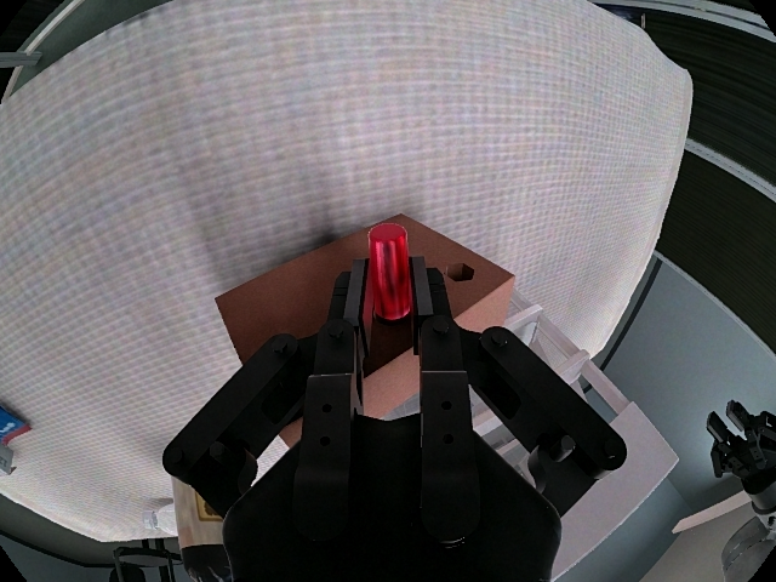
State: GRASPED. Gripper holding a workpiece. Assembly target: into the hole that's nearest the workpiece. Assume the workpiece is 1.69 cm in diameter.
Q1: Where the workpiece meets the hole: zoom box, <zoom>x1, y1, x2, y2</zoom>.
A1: <zoom>320, 210, 470, 360</zoom>
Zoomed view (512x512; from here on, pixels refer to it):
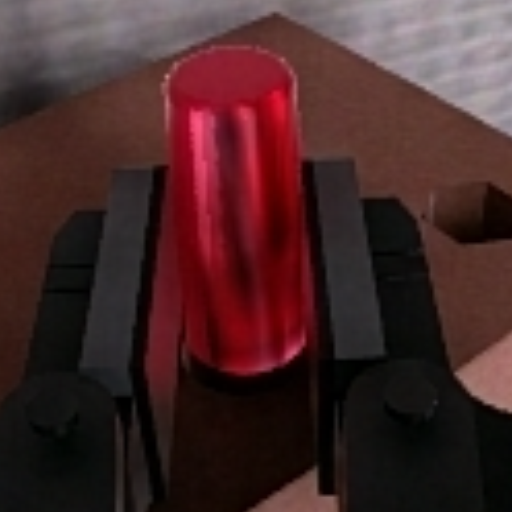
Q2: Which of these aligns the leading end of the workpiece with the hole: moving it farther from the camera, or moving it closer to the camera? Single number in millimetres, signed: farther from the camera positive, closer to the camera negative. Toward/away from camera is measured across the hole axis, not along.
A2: -2.3
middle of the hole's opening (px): (246, 348)
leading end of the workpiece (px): (247, 330)
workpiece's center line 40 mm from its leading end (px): (229, 82)
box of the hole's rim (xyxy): [181, 304, 311, 395]
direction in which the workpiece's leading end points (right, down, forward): [0.06, 0.75, 0.65]
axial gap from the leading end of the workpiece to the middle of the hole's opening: 1.2 mm
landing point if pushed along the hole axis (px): (247, 336)
